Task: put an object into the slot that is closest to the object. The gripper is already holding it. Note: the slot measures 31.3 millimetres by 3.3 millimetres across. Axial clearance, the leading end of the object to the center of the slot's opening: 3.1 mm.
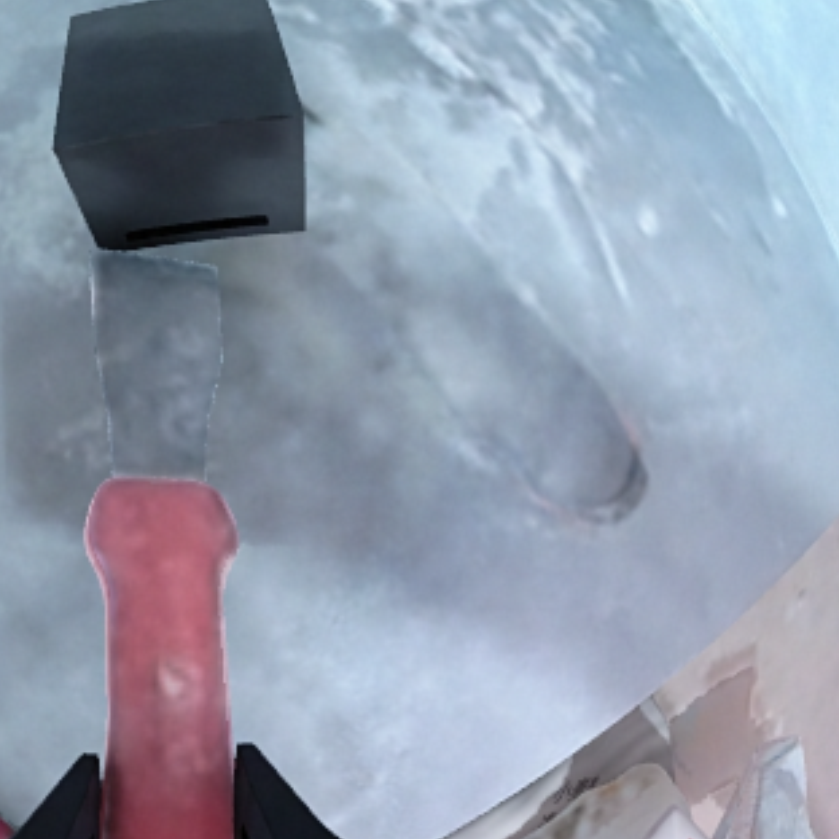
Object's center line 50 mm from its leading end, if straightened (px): (159, 458)
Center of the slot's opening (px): (196, 227)
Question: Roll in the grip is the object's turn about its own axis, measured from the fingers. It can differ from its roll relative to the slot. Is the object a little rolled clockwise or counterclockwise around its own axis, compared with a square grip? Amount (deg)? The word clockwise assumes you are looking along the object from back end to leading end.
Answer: Clockwise, 16.1 deg
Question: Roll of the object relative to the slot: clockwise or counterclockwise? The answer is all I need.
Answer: Clockwise
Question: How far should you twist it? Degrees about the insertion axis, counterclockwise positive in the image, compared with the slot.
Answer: +26.2
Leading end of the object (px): (154, 256)
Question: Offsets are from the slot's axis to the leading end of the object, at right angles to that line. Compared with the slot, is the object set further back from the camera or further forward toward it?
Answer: Further back
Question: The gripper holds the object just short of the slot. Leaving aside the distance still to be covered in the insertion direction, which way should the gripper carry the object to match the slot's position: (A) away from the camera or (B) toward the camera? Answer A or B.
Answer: B
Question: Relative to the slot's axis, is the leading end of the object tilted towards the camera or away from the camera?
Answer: Towards
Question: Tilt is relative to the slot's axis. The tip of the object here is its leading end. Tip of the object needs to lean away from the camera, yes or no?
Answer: Yes
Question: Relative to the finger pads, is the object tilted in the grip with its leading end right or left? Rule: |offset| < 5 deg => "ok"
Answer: ok
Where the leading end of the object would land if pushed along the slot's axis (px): (154, 246)
